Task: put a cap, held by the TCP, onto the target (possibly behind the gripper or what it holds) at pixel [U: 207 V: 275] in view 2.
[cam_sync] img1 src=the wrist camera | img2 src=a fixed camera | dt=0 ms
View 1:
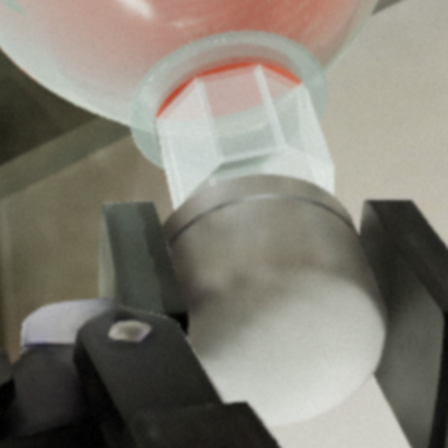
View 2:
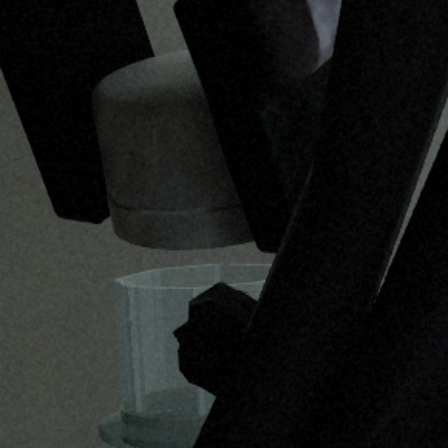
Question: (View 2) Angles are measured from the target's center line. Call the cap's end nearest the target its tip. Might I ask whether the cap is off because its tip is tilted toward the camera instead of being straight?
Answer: No

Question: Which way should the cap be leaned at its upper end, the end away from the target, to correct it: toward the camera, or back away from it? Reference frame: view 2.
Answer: Back away from it

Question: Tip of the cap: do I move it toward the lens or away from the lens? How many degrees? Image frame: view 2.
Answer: Toward the lens, 12°

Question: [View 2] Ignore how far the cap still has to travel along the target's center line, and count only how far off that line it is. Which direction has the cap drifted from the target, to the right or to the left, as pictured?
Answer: It has drifted to the right.

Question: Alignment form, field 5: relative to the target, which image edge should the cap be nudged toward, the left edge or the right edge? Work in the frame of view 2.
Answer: Left edge

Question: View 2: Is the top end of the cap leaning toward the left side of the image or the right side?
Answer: Left side

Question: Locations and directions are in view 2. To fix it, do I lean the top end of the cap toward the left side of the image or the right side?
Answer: Right side
